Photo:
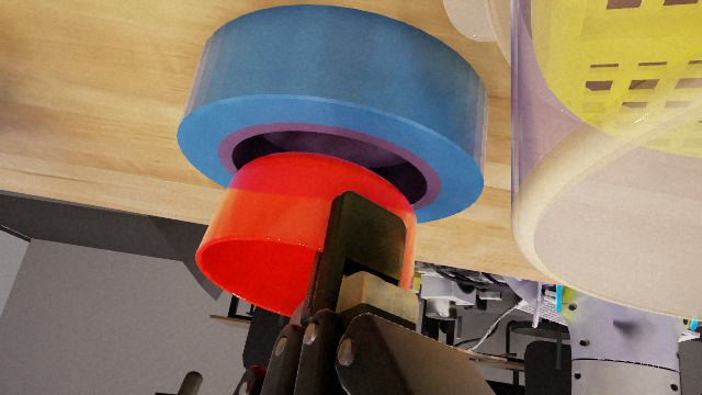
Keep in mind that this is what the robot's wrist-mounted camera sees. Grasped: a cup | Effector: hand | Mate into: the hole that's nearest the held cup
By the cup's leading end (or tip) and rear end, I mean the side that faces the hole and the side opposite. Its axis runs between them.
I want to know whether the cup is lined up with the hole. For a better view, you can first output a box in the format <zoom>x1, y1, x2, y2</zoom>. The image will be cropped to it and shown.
<zoom>140, 30, 470, 360</zoom>
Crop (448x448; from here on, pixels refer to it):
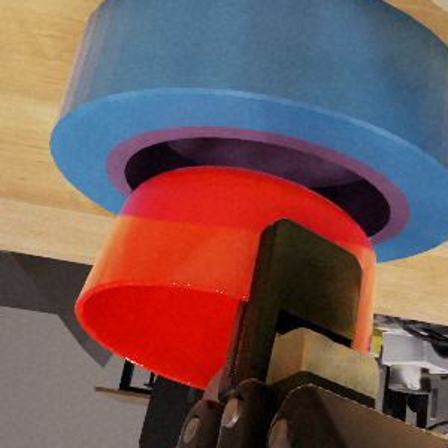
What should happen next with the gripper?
Swing the cup's rear end 4° right and 10° away from the camera, pivoting on its leading end. Move the cup 3.0 mm toward the camera. Then slide it straight in.
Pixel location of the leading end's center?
(252, 233)
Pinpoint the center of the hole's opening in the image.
(257, 201)
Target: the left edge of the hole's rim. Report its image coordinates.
(125, 178)
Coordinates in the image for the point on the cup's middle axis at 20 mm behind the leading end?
(235, 299)
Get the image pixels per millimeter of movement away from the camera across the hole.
1.4
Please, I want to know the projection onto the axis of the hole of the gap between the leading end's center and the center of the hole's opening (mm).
8.2
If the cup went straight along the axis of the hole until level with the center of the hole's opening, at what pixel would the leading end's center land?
(257, 205)
